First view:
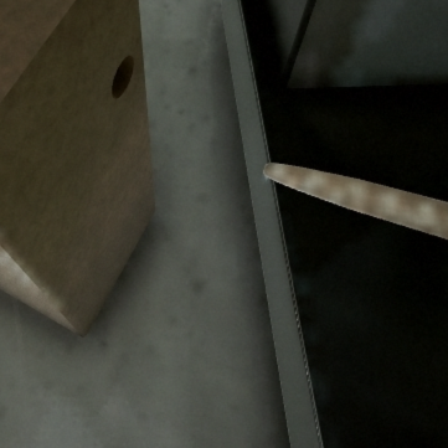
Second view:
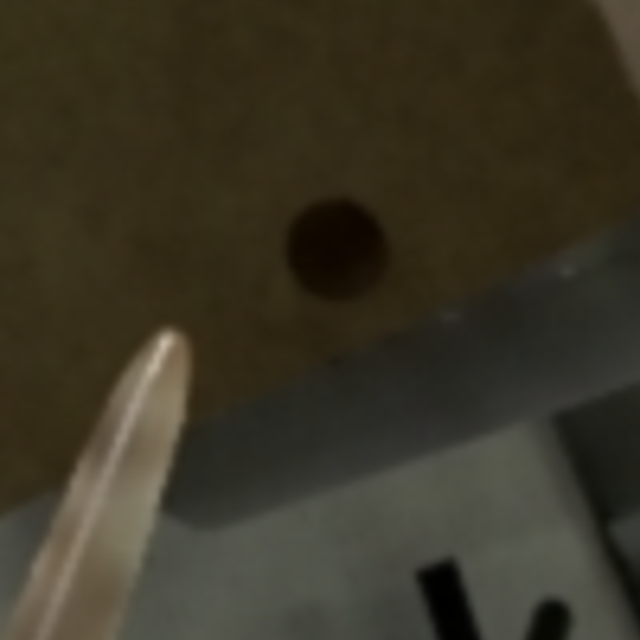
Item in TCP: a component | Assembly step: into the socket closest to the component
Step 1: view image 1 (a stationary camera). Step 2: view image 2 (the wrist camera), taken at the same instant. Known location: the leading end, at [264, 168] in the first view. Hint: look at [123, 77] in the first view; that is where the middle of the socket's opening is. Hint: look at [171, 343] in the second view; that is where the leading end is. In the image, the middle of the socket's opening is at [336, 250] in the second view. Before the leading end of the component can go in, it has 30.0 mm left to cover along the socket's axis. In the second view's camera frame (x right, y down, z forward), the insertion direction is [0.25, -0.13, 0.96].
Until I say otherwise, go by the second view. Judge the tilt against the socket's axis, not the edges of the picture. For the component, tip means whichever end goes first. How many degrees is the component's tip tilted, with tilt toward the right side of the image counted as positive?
-7°

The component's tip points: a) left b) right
a

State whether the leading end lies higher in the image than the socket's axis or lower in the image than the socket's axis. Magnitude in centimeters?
higher, 0.05 cm

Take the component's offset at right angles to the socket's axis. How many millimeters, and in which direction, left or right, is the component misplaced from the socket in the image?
6.6 mm, left

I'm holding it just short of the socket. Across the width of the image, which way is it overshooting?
To the left.
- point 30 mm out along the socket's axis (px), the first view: [277, 136]
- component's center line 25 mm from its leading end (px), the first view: [422, 213]
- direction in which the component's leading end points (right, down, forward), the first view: [-0.88, -0.29, 0.38]
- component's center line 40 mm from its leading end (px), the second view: [91, 553]
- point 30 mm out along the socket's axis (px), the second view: [260, 357]
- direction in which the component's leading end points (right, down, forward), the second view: [0.13, -0.15, 0.98]
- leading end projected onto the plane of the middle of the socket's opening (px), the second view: [257, 239]
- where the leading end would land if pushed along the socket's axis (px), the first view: [116, 108]

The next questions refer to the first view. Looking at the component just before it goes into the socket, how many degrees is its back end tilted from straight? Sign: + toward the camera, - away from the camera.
+2°

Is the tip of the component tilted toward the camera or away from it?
away
